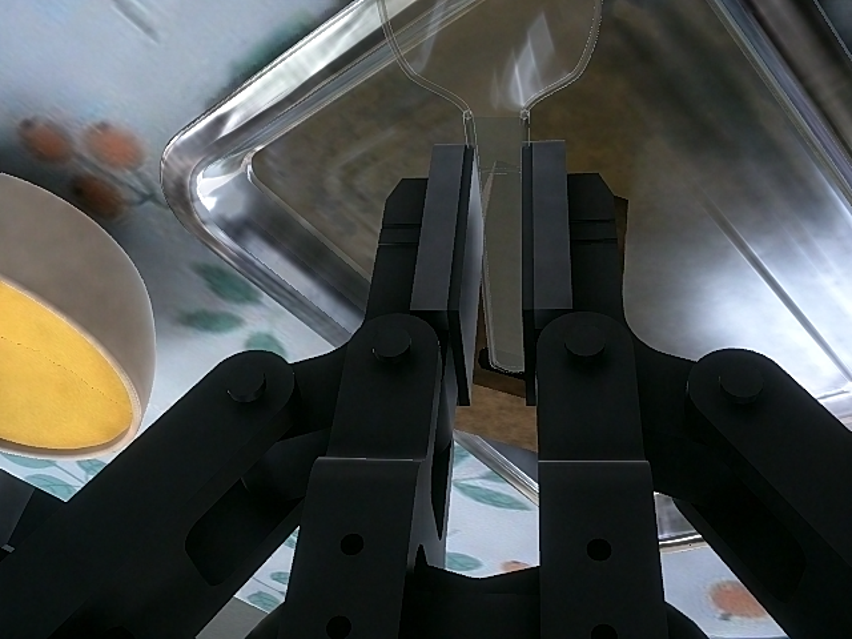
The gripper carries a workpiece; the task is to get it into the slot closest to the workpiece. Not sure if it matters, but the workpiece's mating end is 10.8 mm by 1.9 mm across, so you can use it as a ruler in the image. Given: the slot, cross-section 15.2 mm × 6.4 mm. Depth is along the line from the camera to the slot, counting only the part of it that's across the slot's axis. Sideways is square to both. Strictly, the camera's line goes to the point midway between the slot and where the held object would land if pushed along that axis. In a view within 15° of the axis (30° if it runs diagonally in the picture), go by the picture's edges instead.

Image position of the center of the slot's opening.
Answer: (510,364)
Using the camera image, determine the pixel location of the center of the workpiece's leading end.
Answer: (514,371)
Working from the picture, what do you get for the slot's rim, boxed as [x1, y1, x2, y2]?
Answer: [477, 344, 543, 385]
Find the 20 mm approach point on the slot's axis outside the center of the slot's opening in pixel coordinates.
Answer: (538,315)
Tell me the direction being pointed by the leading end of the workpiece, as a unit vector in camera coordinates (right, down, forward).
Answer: [0.11, 0.50, 0.86]
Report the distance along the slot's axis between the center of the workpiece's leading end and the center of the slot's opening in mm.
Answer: 2.7 mm
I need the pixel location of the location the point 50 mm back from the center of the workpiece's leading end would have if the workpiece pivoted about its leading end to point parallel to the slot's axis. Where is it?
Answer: (596,230)
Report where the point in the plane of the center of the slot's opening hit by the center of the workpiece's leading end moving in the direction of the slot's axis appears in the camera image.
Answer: (511,377)
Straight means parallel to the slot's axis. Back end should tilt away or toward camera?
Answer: away
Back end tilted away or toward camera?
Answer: toward
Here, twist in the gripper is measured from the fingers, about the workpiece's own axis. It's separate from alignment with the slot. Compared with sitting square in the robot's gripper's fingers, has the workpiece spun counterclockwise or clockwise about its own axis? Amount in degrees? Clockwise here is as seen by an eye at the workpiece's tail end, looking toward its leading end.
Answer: Clockwise, 2°
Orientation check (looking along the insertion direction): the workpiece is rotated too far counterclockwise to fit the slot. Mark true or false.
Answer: True
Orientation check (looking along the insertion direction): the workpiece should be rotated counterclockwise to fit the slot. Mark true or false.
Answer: False
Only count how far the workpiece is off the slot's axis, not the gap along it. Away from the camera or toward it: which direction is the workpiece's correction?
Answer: Away from the camera.
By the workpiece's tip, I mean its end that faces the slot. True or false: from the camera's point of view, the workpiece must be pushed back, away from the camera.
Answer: True
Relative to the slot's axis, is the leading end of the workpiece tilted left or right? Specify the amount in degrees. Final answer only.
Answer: Right, 15°
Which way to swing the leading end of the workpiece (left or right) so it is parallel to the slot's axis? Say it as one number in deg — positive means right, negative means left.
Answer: -15
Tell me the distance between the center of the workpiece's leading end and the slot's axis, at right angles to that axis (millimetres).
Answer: 3.5 mm
